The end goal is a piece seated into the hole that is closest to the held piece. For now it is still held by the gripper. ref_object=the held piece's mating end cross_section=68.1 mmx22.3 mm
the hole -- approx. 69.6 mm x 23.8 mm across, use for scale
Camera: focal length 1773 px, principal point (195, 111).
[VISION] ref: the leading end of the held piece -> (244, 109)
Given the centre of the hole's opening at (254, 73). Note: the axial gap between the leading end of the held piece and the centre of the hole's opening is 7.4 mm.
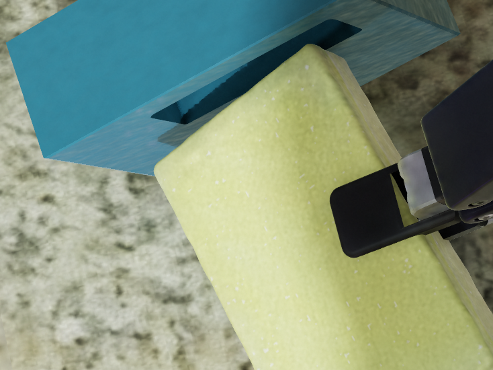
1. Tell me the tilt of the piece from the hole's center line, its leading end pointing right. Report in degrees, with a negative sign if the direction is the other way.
-8
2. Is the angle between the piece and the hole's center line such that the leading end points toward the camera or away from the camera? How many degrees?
away, 9 degrees
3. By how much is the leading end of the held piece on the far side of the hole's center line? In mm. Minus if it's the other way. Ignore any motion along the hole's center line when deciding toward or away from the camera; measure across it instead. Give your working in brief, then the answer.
Leading end at (244, 109), hole at (254, 73)
Gap along the axis ≈ 7.4 mm
Pushed straight in, it lands at (237, 88)
Its miss has a component of 7.7 px away from the camera
Scale that way ≈ 1.0 px/mm
Offset = 7.7 / 1.0 = 7.7 mm
Answer: 7.7
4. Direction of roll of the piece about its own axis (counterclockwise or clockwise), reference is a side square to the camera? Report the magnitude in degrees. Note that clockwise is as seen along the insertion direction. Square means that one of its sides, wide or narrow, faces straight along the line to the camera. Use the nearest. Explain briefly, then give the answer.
Across its leading end, its midline runs from (167, 169) to (325, 46)
Square to the camera, that would run from (152, 159) to (337, 58)
So it's rolled about 20° counterclockwise
Answer: counterclockwise, 20 degrees
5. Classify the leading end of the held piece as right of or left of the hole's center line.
left
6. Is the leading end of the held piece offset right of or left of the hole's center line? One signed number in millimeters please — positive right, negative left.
-6.8
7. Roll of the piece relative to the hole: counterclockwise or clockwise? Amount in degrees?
clockwise, 1 degree
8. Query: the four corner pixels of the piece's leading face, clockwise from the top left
(149, 163), (308, 38), (341, 54), (185, 174)
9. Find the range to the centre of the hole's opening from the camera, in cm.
55.8 cm
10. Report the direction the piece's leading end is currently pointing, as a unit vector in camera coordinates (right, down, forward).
[-0.42, -0.79, 0.45]
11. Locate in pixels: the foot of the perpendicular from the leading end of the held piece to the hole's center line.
(262, 94)
